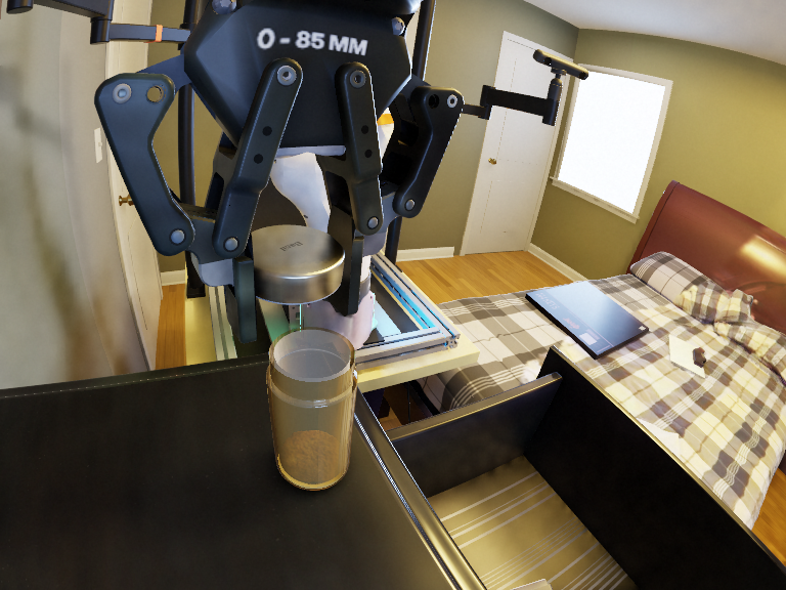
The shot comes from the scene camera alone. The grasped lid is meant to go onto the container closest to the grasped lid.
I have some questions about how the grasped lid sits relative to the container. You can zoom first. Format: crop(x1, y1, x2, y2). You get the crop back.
crop(190, 210, 420, 440)
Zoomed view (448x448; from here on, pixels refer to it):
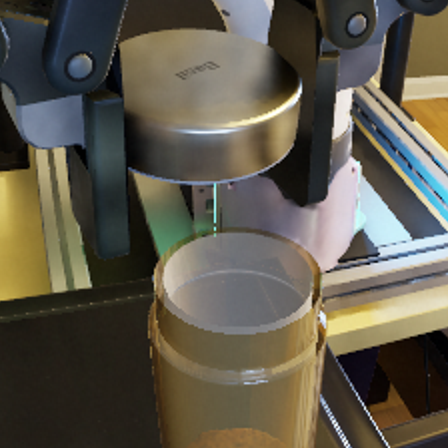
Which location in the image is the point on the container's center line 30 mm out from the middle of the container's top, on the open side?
(239, 209)
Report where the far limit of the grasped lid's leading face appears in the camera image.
(198, 76)
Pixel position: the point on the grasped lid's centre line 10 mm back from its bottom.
(196, 84)
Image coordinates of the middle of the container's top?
(237, 312)
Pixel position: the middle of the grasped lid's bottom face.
(194, 124)
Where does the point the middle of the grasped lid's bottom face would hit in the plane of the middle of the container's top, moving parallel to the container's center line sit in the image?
(196, 285)
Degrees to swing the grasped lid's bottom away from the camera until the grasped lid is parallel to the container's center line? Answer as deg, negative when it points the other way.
-4
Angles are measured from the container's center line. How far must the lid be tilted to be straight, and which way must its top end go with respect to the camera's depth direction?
4 degrees, top end away from the camera
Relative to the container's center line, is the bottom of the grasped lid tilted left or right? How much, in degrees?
left, 2°
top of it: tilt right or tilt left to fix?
left
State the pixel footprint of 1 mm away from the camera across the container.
2.8
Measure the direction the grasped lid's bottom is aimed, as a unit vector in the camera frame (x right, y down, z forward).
[-0.18, 0.82, 0.54]
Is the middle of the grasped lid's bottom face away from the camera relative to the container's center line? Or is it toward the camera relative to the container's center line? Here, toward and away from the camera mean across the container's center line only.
away
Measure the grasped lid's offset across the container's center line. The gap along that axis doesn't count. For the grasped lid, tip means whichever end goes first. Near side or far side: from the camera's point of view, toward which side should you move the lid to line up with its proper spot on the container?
Near side
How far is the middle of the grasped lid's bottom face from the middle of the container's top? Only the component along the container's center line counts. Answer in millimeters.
44.9 mm
